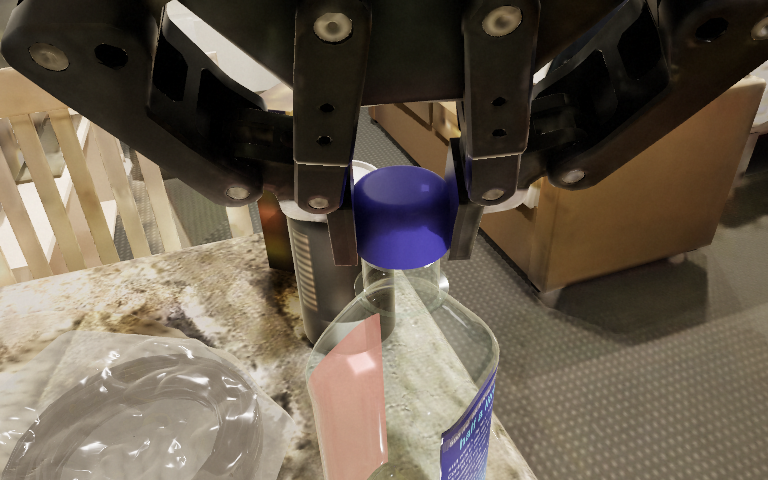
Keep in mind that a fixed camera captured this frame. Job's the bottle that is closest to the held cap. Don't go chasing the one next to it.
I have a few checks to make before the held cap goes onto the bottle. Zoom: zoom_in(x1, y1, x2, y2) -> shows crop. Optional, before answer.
zoom_in(300, 150, 460, 310)
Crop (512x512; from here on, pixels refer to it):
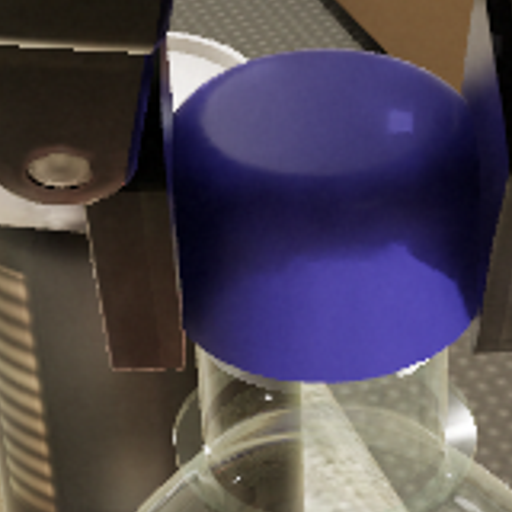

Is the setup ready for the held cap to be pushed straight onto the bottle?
Not yet. Tilt the held cap's upper end 4° away from the camera, pivoting on its lower end. Then guide it straight on.

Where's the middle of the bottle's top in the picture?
(321, 319)

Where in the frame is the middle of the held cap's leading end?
(324, 285)

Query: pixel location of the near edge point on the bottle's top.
(323, 395)

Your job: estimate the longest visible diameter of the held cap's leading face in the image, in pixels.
314 px

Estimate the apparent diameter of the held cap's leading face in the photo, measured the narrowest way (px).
188 px

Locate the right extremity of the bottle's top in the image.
(449, 315)

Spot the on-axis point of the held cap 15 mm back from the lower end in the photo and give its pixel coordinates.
(322, 158)

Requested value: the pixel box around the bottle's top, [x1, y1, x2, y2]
[196, 252, 449, 395]

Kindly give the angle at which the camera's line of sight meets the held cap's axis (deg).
53°

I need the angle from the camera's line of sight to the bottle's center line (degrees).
56°

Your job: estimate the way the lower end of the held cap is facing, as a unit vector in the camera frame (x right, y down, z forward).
[0.04, 0.80, 0.60]

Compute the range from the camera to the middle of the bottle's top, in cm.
17.6 cm

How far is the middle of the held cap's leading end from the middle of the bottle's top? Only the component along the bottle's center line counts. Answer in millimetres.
4 mm

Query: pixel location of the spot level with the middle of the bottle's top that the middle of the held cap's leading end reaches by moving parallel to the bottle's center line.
(325, 316)

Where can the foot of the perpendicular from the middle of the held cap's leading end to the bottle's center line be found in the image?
(320, 288)

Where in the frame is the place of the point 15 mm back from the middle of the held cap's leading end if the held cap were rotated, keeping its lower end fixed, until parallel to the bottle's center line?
(321, 152)
